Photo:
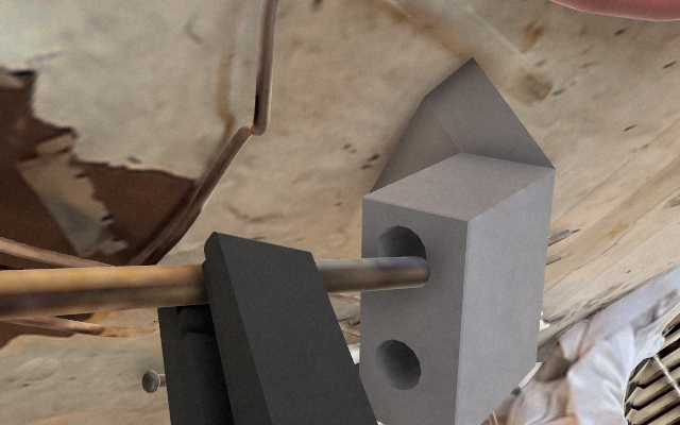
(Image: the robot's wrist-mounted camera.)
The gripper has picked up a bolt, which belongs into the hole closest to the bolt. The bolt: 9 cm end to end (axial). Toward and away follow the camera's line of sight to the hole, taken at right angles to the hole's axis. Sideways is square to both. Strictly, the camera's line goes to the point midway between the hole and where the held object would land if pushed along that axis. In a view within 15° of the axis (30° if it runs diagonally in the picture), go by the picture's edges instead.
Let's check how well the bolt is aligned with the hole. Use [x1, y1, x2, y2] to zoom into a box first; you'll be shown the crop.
[290, 180, 510, 400]
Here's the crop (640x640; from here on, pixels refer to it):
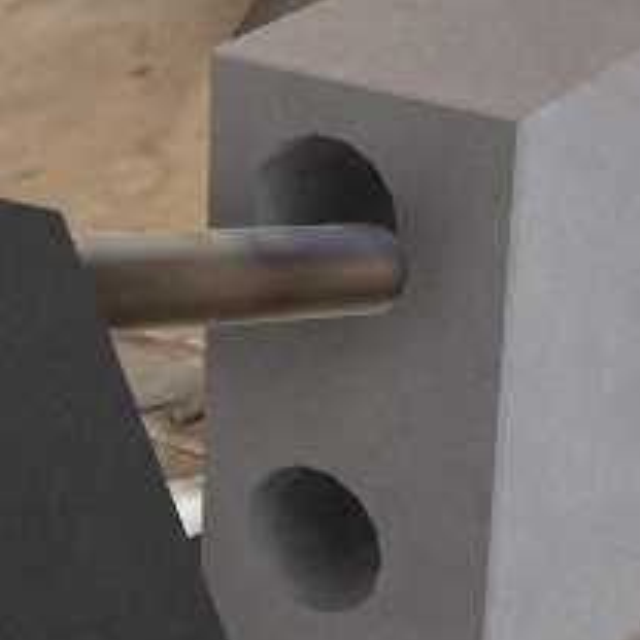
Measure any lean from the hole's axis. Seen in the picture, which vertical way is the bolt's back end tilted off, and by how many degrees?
Up, 18°
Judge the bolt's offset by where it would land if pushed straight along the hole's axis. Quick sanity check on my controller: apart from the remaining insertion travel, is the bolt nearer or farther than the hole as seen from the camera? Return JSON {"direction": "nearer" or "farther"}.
{"direction": "nearer"}
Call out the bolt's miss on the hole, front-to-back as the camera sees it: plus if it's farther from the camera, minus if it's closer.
-2.6 mm
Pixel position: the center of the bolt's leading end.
[382, 267]
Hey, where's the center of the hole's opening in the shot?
[324, 214]
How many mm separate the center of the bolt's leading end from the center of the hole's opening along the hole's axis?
1.3 mm
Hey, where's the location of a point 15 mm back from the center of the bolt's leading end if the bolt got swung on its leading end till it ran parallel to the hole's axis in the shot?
[253, 350]
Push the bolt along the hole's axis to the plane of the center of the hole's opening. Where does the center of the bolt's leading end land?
[392, 261]
